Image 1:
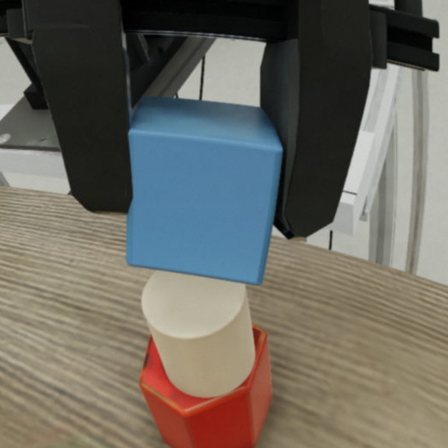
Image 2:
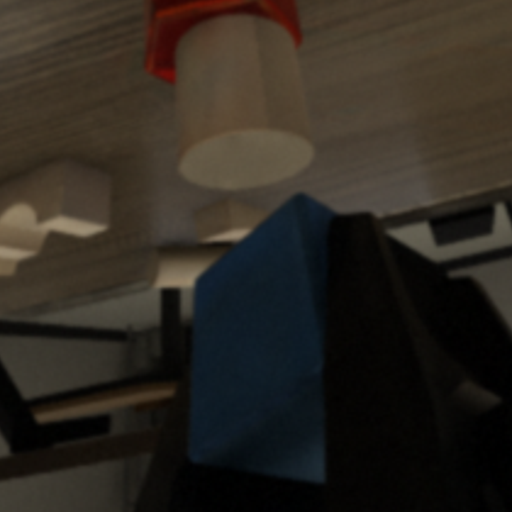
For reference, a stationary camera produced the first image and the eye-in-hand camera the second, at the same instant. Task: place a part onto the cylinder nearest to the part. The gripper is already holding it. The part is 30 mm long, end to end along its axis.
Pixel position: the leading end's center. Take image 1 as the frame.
(196, 244)
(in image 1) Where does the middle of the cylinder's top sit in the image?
(192, 292)
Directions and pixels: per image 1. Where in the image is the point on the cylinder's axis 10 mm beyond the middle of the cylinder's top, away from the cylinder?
(184, 266)
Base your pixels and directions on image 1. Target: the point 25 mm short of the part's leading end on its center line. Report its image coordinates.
(204, 137)
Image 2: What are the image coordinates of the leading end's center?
(299, 262)
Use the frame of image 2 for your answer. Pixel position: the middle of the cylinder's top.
(248, 164)
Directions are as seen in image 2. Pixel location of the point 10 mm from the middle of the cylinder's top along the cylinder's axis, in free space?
(252, 208)
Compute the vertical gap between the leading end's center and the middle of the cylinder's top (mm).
22.0 mm
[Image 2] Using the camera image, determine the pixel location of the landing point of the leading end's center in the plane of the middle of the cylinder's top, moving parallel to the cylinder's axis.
(283, 158)
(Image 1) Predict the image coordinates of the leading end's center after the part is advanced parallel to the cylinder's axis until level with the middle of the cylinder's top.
(212, 306)
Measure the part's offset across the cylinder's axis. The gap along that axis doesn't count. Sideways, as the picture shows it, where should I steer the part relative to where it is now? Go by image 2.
Further left
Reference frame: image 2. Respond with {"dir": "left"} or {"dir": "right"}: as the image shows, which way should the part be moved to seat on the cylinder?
{"dir": "left"}
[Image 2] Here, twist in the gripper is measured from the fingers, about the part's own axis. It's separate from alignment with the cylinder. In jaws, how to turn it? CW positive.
-6°
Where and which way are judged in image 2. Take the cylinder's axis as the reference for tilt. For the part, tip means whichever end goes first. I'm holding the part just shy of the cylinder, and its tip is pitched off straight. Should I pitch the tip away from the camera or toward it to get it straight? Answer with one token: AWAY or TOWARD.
TOWARD
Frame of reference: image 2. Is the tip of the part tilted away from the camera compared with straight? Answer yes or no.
yes
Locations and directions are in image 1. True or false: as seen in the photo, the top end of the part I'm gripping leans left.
False
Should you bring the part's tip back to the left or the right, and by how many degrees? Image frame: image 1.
The right, 20°
